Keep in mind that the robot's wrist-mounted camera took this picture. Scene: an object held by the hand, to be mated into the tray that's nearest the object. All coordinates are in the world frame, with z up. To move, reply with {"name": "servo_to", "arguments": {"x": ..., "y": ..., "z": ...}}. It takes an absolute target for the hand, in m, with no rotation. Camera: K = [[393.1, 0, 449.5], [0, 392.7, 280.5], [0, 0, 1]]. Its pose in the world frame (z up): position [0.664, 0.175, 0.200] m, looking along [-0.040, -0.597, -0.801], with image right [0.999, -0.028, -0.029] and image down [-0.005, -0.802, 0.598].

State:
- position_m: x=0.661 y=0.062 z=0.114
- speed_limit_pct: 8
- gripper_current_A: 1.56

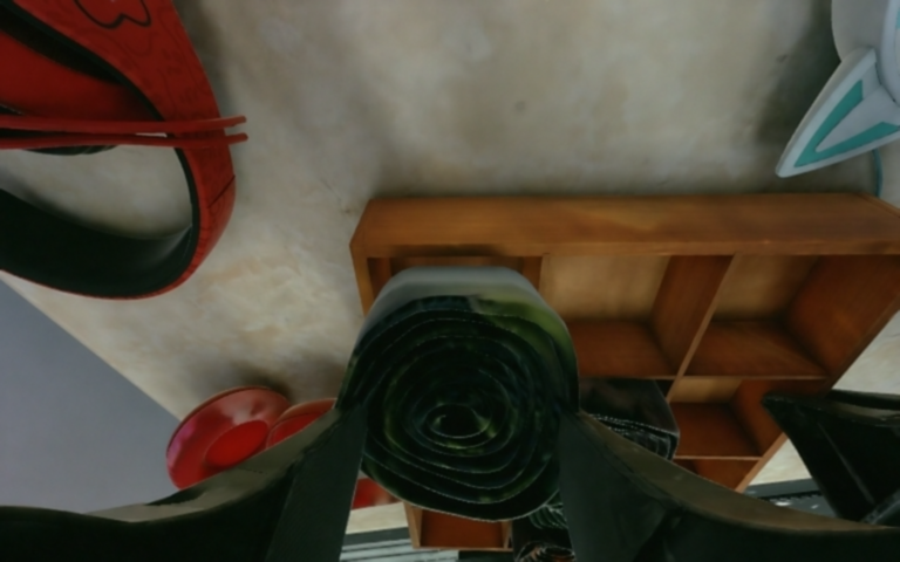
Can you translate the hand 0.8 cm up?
{"name": "servo_to", "arguments": {"x": 0.661, "y": 0.062, "z": 0.122}}
